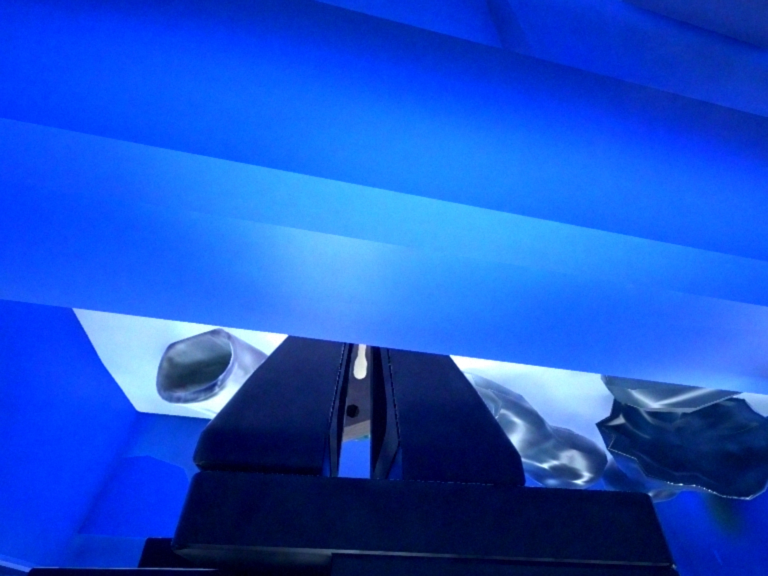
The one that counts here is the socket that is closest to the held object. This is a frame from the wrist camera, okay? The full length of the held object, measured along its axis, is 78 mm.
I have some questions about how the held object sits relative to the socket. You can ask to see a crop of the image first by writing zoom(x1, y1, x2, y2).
zoom(300, 330, 410, 440)
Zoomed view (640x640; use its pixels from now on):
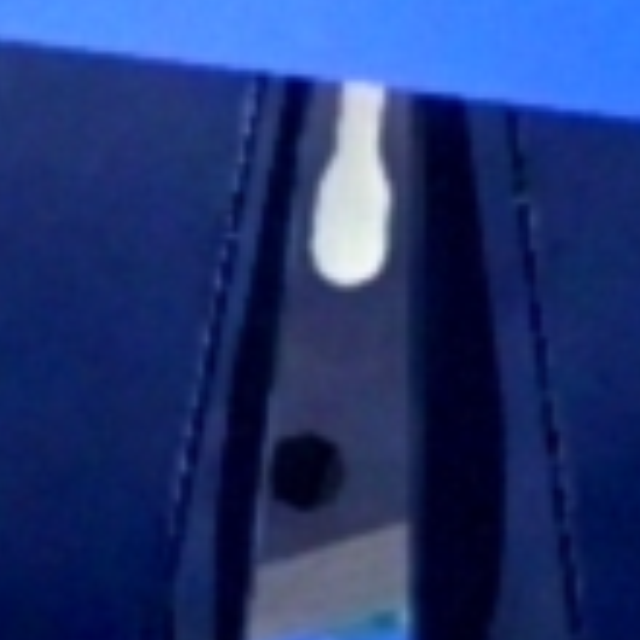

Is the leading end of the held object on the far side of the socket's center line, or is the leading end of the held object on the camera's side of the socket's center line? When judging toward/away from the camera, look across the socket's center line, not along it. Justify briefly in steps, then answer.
Leading end at (346, 273), socket at (306, 471)
Gap along the axis ≈ 15.4 mm
Pushed straight in, it lands at (314, 370)
Its miss has a component of 98.1 px away from the camera
Scale that way ≈ 13.22 px/mm
Offset = 98.1 / 13.22 = 7.4 mm
Final answer: Far side

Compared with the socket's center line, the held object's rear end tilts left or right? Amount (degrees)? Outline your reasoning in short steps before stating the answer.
Leading end at (346, 273)
20 mm back along its center line: (360, 111)
If it were straight, that would be at (395, 125)
The difference has a component of 38.1 px left
At about 16.28 px/mm, that's 38.1 / 16.28 = 2.3 mm
Its rear end leans asin(2.3 / 20) = 7° that way, so its leading end points right
Final answer: Left, 7°

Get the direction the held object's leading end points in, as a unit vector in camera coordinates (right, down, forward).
[-0.09, 0.66, 0.75]
